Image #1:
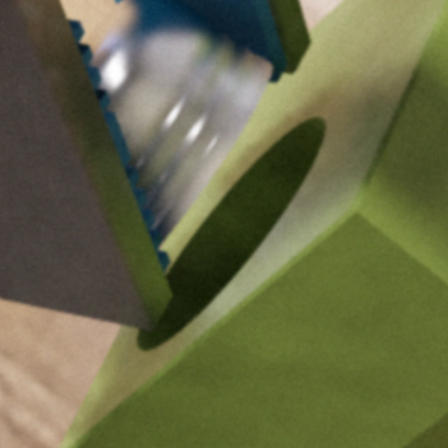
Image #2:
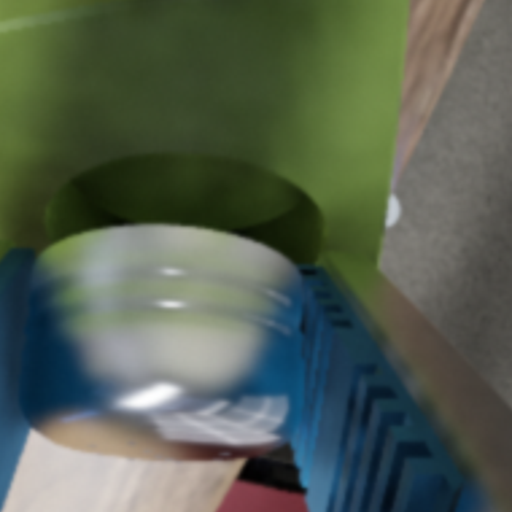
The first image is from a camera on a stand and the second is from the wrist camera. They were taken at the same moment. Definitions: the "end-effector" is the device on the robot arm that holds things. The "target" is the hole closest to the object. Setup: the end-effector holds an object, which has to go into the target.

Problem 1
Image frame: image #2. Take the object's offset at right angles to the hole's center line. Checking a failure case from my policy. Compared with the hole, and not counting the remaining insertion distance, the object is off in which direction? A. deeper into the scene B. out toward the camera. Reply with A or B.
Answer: B
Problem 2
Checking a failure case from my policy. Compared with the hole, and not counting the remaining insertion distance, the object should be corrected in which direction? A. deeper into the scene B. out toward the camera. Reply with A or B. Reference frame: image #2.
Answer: A
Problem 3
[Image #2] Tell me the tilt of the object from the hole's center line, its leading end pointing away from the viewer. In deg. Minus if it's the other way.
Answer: -4.9
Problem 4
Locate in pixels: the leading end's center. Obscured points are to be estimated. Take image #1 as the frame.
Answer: (196, 171)
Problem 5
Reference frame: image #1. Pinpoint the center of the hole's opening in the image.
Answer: (230, 233)
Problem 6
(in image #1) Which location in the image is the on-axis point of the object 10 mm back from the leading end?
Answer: (131, 126)
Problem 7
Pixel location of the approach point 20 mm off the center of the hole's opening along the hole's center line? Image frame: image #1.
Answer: (109, 138)
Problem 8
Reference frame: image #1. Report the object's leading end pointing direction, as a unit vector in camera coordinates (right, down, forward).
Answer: [0.80, 0.56, 0.21]
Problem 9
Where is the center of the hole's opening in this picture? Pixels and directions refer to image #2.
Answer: (185, 239)
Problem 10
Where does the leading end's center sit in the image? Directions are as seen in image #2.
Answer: (167, 286)
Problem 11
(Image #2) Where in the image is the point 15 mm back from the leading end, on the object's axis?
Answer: (161, 404)
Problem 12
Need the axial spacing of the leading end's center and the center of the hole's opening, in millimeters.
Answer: 8.9
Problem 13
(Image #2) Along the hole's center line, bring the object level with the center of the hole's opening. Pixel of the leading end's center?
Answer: (171, 225)
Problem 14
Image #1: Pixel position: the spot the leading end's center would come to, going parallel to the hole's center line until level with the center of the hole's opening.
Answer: (249, 213)
